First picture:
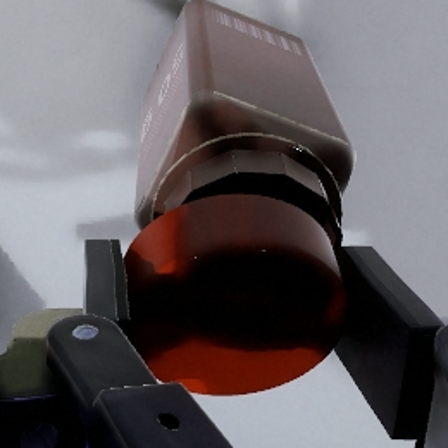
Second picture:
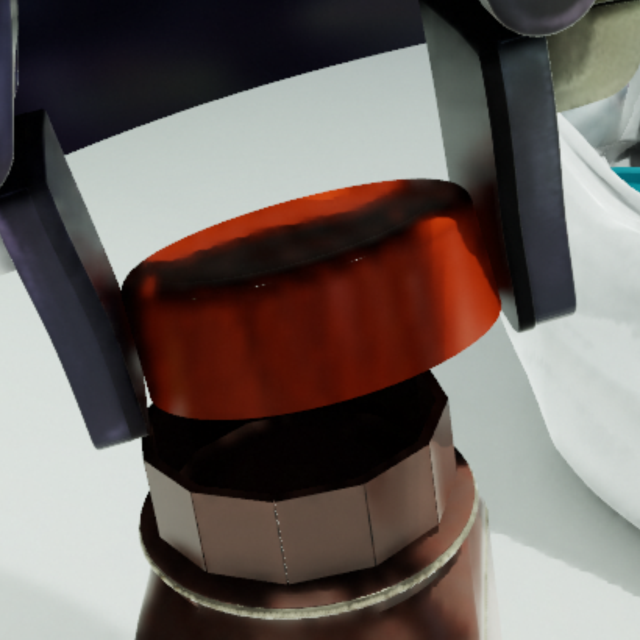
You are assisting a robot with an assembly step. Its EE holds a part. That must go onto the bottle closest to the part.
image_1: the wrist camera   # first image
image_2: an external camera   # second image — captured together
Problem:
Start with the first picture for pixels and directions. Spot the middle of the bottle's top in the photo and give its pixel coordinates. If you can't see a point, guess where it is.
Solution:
x=250, y=251
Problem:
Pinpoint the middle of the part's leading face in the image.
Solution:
x=225, y=276
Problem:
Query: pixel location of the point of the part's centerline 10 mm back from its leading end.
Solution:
x=232, y=311
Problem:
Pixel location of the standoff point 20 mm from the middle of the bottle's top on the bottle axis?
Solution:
x=260, y=308
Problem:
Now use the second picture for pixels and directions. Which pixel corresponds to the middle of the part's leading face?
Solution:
x=321, y=342
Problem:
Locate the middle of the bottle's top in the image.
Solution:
x=288, y=406
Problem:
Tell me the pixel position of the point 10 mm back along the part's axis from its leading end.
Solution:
x=299, y=265
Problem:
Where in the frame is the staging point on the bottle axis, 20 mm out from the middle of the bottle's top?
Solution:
x=262, y=256
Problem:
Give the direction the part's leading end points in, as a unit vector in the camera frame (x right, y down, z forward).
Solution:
[0.28, 0.95, 0.15]
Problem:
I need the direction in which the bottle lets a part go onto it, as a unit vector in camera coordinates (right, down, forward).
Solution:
[0.18, 0.94, 0.30]
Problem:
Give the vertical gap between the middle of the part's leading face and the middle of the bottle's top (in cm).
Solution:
0.7 cm
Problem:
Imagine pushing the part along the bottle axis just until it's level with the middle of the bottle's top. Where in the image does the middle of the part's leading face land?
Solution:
x=328, y=389
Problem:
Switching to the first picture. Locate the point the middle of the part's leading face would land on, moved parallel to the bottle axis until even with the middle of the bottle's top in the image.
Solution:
x=223, y=258
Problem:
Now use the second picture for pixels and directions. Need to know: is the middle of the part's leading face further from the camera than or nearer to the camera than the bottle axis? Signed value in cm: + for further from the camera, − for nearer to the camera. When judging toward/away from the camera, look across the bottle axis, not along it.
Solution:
0.3
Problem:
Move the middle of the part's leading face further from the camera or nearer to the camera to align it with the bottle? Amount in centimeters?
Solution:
nearer, 0.3 cm
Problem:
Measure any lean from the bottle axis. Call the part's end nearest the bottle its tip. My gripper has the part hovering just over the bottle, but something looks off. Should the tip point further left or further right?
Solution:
Further left.
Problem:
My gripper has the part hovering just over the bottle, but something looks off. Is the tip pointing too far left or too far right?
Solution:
Too far right.
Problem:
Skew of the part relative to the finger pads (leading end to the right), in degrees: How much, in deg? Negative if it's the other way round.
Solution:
0
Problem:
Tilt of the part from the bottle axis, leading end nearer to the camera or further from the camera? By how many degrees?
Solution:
nearer, 9 degrees
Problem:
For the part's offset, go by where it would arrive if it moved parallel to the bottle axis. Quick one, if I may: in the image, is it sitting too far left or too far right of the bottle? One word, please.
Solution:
right
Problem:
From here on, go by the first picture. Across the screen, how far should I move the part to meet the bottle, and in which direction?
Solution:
6 mm to the right
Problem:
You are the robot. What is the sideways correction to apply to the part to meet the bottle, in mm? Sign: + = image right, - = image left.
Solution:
+6 mm
